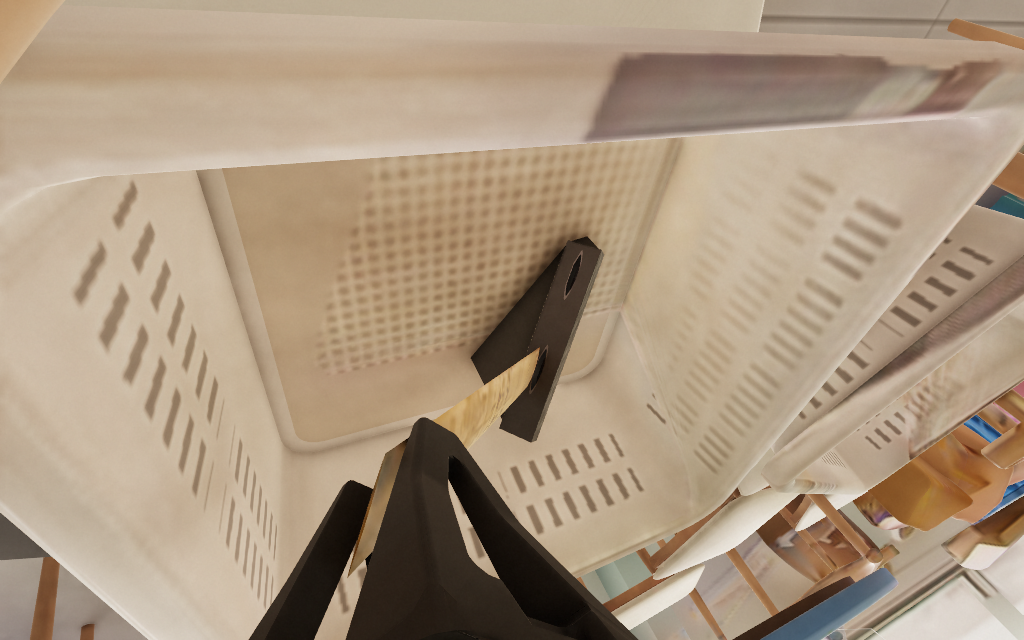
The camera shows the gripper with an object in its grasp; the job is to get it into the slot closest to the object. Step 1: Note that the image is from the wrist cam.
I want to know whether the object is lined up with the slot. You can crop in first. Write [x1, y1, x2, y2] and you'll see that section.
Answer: [470, 300, 570, 400]
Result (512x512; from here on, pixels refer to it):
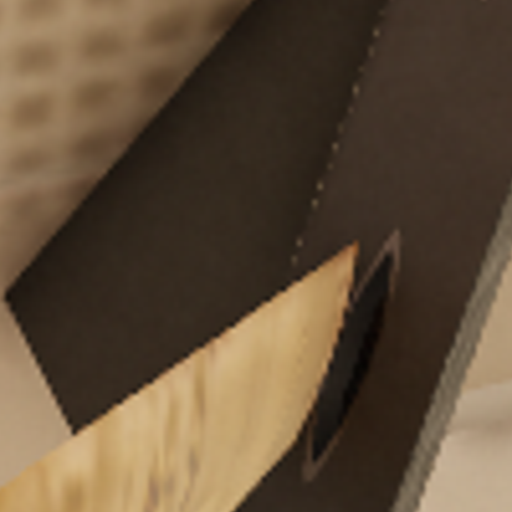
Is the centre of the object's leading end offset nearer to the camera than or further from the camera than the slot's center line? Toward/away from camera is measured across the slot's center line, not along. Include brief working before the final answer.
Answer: Leading end at [323, 345], slot at [353, 356]
Gap along the axis ≈ 5.0 mm
Pushed straight in, it lands at [332, 346]
Its miss has a component of 21.8 px further from the camera
Scale that way ≈ 6.38 px/mm
Offset = 21.8 / 6.38 = 3.4 mm
=> further
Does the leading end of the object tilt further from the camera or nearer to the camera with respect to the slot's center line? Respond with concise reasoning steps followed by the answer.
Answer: Leading end at [323, 345]
50 mm back along its center line: [266, 396]
If it were straight, that would be at [218, 333]
The difference has a component of 51.5 px nearer to the camera
At about 7.28 px/mm, that's 51.5 / 7.28 = 7.1 mm
Its tail end leans asin(7.1 / 50) = 8° that way, so its leading end points further from the camera
=> further
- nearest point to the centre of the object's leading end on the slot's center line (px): [344, 355]
